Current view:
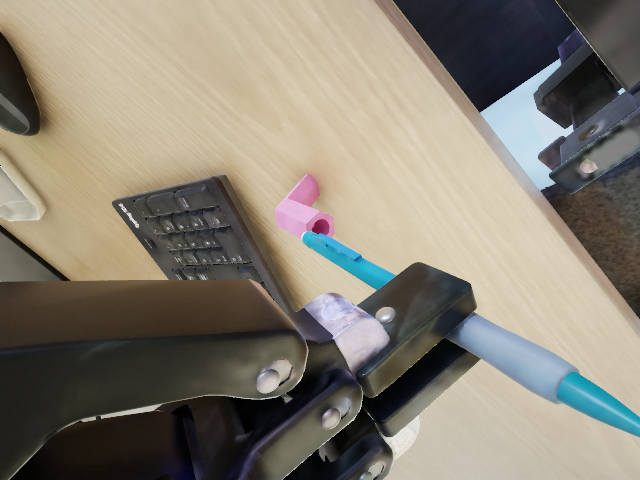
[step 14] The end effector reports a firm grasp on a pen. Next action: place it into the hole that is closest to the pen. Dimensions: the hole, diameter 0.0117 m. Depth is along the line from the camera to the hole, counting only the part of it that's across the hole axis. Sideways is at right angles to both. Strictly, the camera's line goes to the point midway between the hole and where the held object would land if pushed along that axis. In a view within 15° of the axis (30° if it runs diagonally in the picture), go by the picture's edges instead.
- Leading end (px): (306, 236)
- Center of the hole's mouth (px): (320, 229)
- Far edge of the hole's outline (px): (328, 233)
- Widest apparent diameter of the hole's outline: 21 px
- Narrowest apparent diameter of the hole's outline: 17 px
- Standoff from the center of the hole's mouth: 1.2 mm
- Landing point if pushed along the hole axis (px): (305, 236)
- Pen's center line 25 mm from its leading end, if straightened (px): (332, 251)
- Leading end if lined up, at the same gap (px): (321, 229)
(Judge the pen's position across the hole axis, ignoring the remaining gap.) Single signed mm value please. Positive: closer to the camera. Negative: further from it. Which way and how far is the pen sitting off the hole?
7.3
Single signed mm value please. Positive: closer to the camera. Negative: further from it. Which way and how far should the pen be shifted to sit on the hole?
-7.3
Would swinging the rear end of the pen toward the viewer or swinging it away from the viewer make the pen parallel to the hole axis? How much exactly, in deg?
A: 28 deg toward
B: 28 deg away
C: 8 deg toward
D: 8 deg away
D
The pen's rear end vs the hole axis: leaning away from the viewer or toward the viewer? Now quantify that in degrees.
Toward, 8 deg
